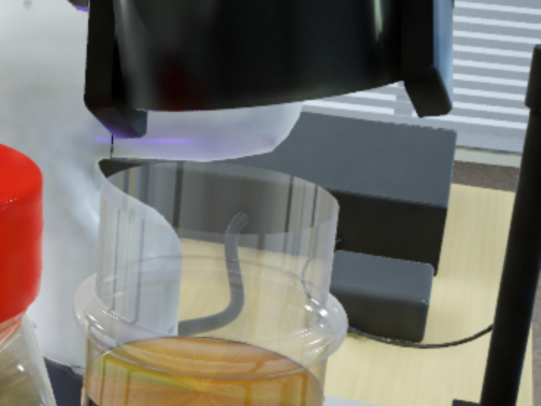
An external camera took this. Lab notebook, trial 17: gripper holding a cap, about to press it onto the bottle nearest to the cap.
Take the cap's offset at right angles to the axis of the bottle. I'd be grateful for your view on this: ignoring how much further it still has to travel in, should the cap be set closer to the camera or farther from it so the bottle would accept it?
closer

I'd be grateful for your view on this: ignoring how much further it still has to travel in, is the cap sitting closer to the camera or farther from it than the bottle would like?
farther

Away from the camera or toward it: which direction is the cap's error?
Away from the camera.

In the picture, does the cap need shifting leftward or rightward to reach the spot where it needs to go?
It needs shifting leftward.

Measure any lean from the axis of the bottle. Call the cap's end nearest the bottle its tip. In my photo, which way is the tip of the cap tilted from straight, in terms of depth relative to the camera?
Toward the camera

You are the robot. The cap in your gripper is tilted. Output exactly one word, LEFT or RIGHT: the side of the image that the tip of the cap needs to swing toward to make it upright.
LEFT
